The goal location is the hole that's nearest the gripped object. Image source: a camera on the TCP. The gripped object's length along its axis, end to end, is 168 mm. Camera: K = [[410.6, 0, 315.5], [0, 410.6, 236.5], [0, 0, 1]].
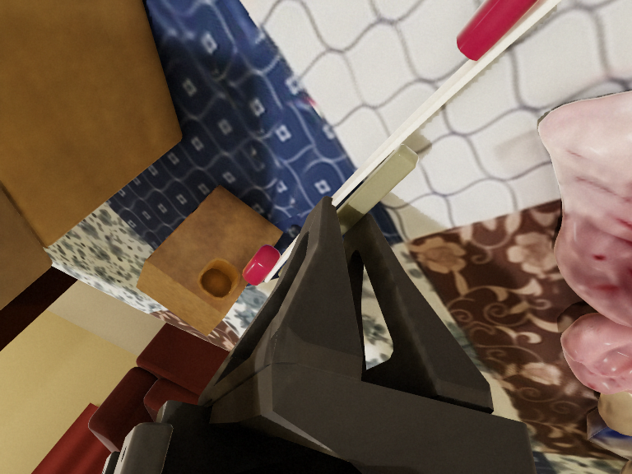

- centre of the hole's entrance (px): [219, 278]
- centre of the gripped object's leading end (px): [253, 273]
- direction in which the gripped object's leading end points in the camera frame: [-0.47, 0.46, 0.75]
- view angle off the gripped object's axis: 32°
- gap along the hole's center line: 0.7 cm
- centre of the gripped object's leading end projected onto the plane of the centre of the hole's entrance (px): [249, 279]
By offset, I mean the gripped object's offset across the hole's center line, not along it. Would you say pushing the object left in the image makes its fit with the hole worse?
No
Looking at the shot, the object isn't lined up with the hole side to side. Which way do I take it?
Left
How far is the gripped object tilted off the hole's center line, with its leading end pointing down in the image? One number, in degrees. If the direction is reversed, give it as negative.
0
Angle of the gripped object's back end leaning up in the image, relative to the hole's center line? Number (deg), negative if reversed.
0
